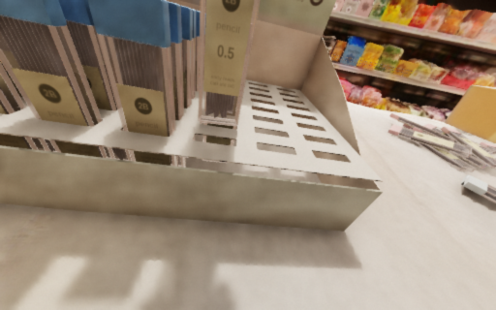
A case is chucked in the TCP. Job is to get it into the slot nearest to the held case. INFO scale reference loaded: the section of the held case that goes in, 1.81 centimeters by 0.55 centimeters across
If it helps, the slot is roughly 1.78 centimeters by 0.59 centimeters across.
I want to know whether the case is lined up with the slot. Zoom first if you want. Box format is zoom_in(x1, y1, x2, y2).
zoom_in(140, 0, 340, 200)
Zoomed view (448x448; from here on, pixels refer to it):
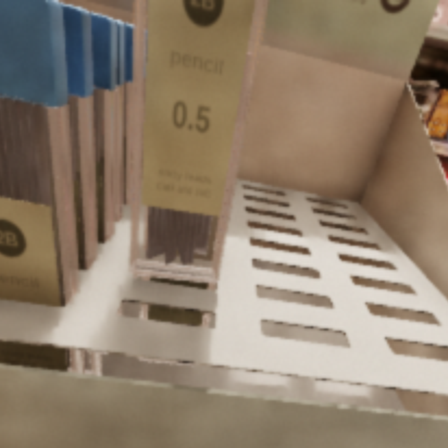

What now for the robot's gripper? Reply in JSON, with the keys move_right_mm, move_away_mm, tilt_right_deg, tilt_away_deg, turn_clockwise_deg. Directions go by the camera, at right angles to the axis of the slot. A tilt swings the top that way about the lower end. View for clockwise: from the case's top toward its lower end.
{"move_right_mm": 0.4, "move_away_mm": 0.2, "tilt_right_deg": 0, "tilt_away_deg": 2, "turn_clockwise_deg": 5}
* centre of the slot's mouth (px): x=176, y=278
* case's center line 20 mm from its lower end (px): x=184, y=174
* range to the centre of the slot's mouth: 8.4 cm
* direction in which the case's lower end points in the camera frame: [-0.20, 0.77, 0.61]
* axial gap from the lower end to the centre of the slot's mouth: 1 mm
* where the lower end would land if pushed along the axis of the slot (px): x=174, y=278
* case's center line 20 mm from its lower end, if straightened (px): x=184, y=173
